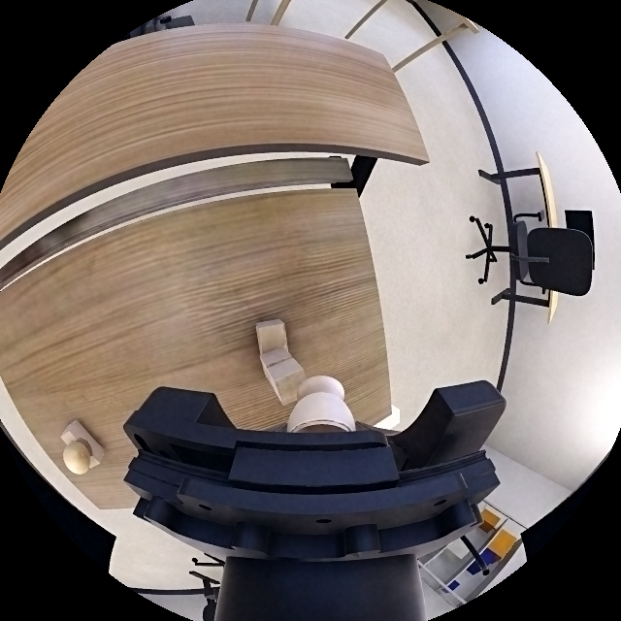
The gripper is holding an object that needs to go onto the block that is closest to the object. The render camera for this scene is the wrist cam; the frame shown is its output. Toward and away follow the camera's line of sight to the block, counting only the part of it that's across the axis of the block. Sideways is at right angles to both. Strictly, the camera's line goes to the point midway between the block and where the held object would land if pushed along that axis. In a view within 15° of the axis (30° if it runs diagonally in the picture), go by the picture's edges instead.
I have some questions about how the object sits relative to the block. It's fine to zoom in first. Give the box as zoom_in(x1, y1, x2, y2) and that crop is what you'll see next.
zoom_in(240, 340, 380, 480)
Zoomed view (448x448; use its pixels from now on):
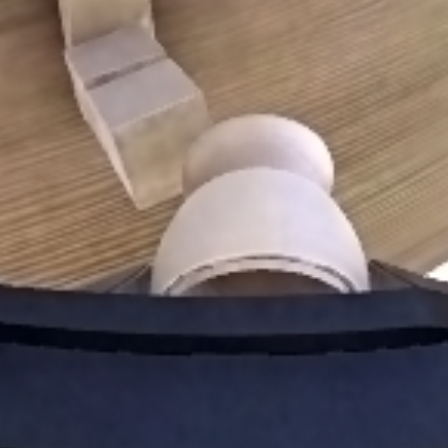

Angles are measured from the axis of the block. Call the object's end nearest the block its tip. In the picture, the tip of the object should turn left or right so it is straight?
left

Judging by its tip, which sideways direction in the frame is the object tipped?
Right
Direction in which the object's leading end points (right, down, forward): [0.02, -0.26, 0.97]
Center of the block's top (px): (171, 154)
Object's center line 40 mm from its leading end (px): (259, 277)
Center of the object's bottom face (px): (257, 176)
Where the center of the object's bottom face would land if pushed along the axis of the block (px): (226, 143)
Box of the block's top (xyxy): [108, 92, 228, 213]
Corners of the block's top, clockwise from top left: (108, 132), (204, 92), (228, 173), (139, 213)
